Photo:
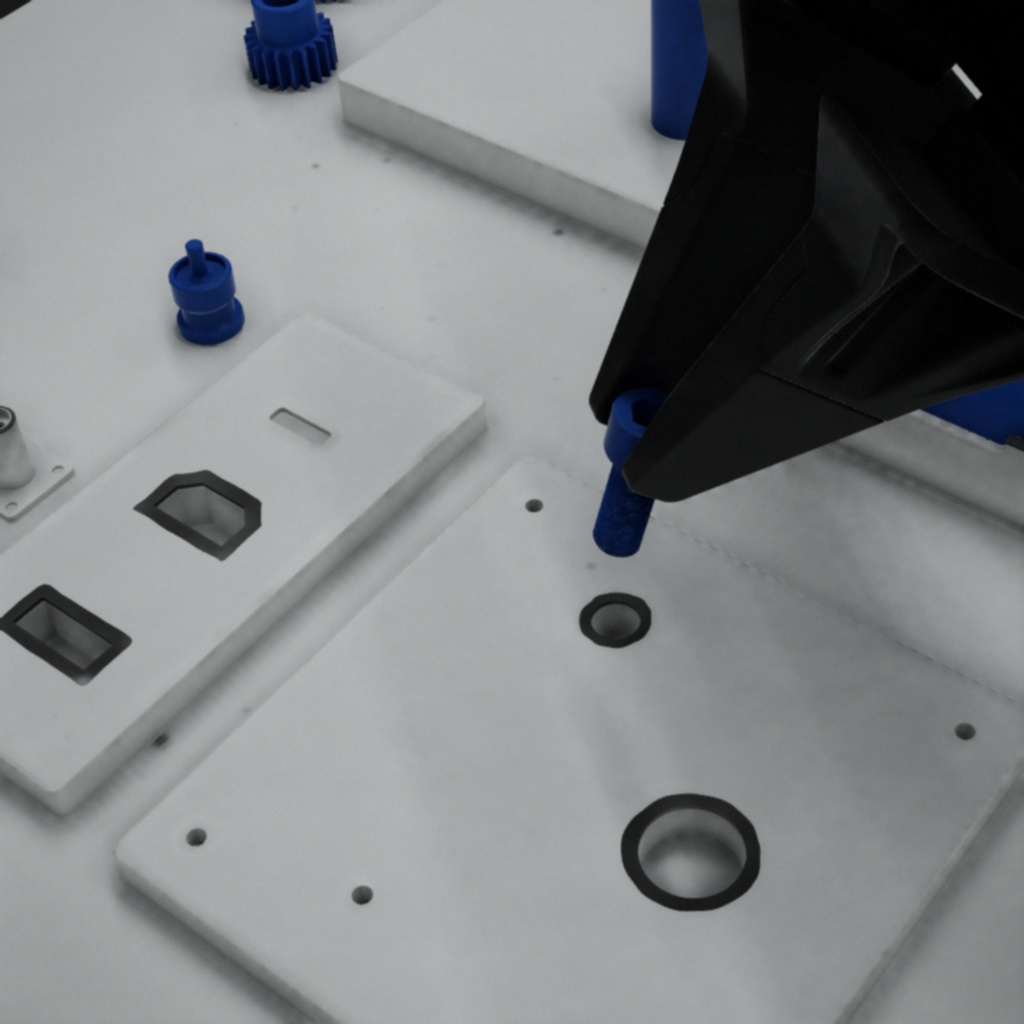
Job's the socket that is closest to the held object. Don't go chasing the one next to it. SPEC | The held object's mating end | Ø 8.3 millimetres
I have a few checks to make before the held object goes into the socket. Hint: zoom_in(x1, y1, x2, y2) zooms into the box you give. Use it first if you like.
zoom_in(430, 450, 720, 740)
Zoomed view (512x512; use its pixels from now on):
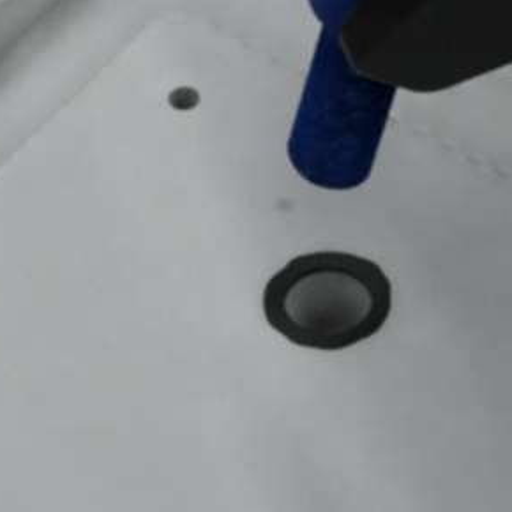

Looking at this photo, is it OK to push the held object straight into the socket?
Not yet. Tilt the held object's rear end 12° left and 2° closer to the camera, pivoting on its leading end. Shift the held object 2.6 mm farther from the camera. Then guide it straight in.
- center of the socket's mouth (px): (328, 299)
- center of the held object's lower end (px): (328, 158)
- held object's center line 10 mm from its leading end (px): (349, 83)
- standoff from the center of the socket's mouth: 23.8 mm
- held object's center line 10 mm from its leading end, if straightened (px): (326, 86)
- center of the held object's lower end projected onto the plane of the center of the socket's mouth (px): (333, 319)
